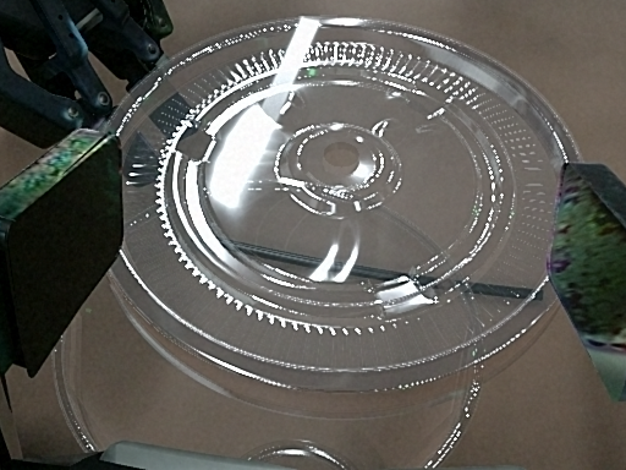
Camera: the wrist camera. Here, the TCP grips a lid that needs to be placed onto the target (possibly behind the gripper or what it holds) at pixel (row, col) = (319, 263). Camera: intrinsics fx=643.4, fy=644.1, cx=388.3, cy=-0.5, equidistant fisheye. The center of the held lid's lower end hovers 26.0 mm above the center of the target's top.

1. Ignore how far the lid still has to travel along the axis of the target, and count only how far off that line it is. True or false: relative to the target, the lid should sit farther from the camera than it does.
False

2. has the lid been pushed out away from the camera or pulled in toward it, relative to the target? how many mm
pushed out away from the camera, 14.0 mm

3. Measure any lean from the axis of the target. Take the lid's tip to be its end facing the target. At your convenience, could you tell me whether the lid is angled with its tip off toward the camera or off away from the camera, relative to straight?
Away

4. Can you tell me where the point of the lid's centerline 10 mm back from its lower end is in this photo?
(341, 158)

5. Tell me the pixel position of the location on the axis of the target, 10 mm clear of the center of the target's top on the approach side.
(260, 293)

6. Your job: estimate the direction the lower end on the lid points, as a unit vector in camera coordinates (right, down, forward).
[-0.08, 0.85, 0.52]

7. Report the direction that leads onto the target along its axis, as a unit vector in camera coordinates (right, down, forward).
[-0.06, 0.89, 0.46]

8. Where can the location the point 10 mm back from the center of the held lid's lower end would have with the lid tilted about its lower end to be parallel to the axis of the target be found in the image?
(340, 156)

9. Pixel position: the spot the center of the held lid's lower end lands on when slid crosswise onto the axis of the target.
(254, 244)
